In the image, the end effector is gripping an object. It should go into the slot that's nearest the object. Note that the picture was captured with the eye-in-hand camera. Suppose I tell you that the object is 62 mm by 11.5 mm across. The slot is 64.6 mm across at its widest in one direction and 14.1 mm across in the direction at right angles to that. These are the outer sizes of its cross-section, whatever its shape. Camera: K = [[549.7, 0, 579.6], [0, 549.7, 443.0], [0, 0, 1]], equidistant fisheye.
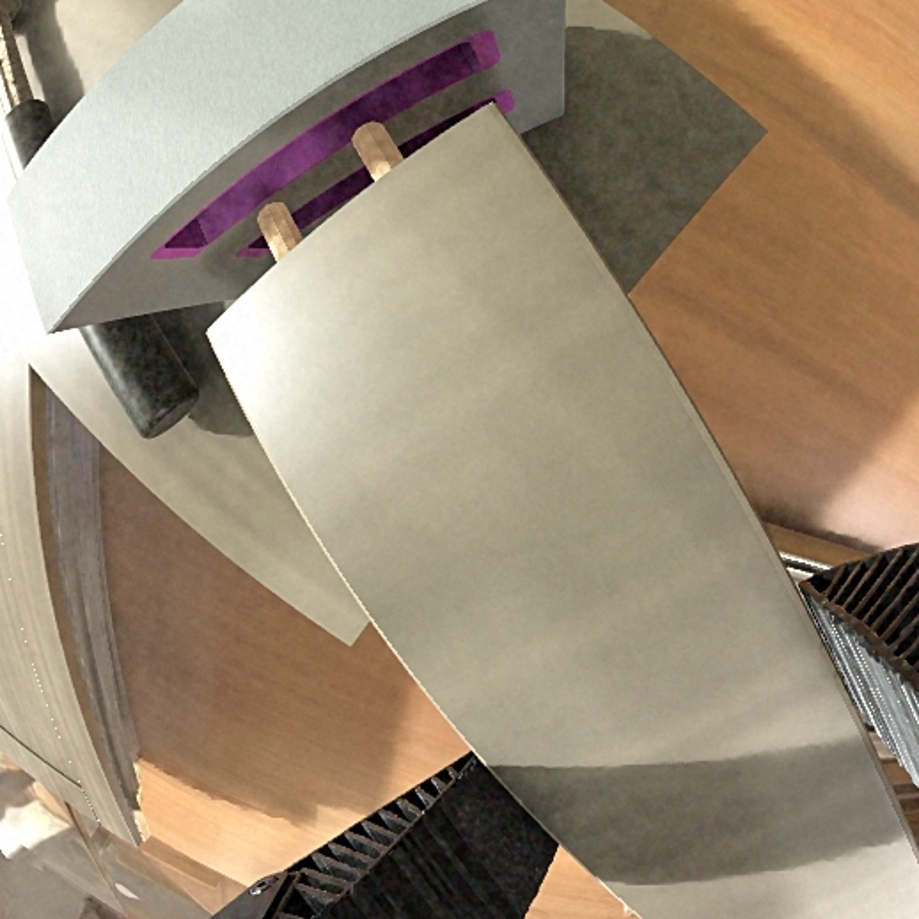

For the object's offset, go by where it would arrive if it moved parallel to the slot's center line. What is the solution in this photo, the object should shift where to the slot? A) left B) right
B

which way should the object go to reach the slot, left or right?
right

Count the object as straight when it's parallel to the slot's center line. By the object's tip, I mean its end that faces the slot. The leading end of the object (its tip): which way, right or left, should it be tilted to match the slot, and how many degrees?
Right, 3°

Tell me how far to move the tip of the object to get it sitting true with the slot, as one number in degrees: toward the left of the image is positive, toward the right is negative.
-3°

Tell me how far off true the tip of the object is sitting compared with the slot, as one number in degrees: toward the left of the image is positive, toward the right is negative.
3°

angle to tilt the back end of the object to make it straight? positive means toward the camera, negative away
-13°

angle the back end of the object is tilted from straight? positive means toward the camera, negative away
+13°
